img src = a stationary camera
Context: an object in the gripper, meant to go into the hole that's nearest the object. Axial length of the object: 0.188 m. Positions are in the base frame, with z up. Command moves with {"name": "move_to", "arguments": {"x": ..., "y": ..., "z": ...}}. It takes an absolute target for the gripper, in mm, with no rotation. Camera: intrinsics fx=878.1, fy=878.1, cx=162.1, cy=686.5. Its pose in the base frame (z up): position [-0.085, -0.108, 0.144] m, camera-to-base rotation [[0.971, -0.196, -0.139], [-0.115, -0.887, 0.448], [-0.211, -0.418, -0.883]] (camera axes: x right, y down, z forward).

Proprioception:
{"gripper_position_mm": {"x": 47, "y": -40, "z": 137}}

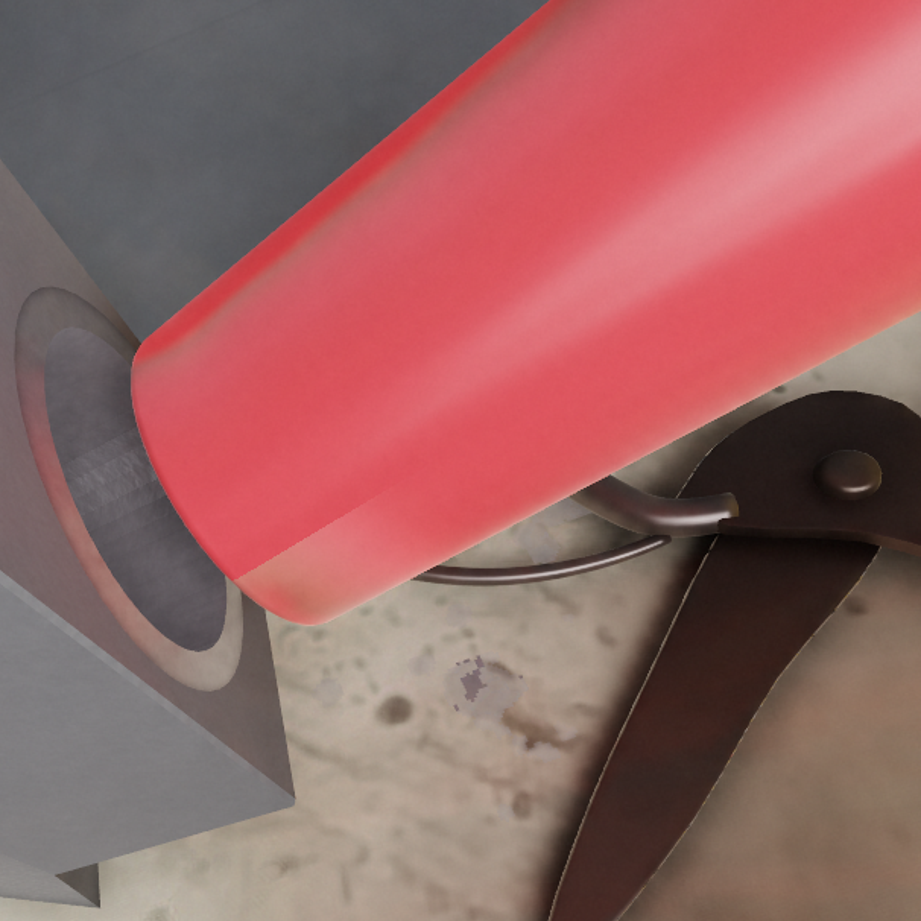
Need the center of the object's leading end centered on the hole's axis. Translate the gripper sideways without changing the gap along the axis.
{"name": "move_to", "arguments": {"x": 46, "y": -38, "z": 140}}
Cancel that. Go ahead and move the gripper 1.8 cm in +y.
{"name": "move_to", "arguments": {"x": 47, "y": -22, "z": 137}}
